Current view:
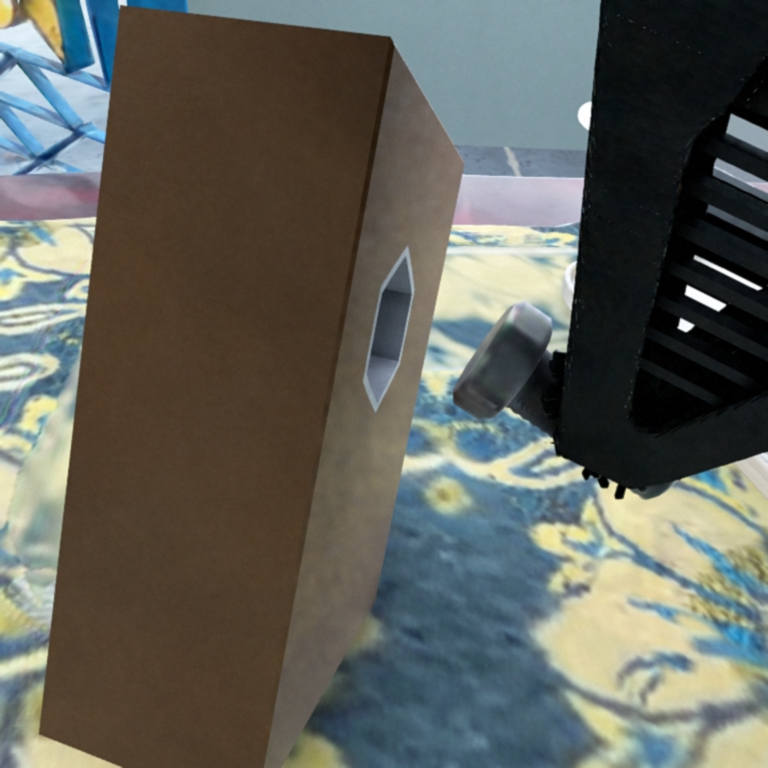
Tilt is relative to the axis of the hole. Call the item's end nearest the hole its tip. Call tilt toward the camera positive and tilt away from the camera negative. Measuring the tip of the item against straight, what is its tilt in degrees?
+9°
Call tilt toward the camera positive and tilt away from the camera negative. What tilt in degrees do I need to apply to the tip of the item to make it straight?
-9°
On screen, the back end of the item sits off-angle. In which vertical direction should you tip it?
Up
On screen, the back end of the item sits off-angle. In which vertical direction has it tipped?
Down
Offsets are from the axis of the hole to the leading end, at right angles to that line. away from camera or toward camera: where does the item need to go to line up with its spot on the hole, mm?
away from camera, 1.7 mm
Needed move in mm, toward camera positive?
-1.7 mm
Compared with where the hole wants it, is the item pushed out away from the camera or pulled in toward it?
Pulled in
